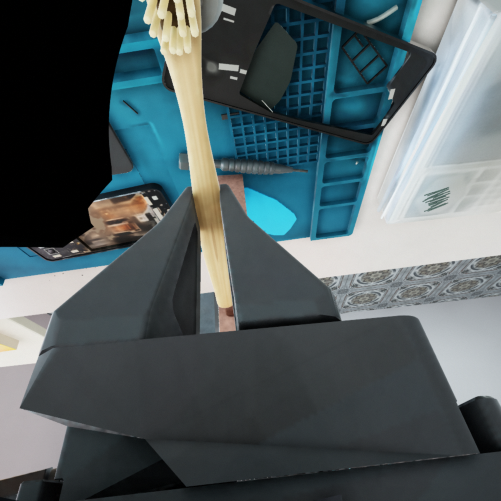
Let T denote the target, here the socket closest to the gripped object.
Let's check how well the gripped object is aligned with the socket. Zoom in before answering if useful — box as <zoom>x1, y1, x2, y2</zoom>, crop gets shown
<zoom>180, 250, 280, 350</zoom>
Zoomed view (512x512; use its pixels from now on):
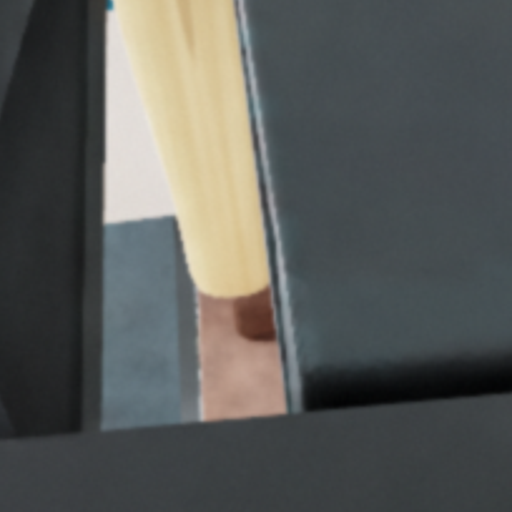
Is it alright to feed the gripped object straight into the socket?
Not yet. Move the gripped object 6.0 mm to the right. Then guide it straight in.
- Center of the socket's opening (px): (285, 311)
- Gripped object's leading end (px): (235, 288)
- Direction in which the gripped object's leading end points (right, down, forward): [0.00, 0.55, 0.83]
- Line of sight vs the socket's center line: 22 deg
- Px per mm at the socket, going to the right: 7.7
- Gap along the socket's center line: 6.7 mm
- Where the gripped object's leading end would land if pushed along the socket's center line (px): (238, 308)
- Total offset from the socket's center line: 6.1 mm
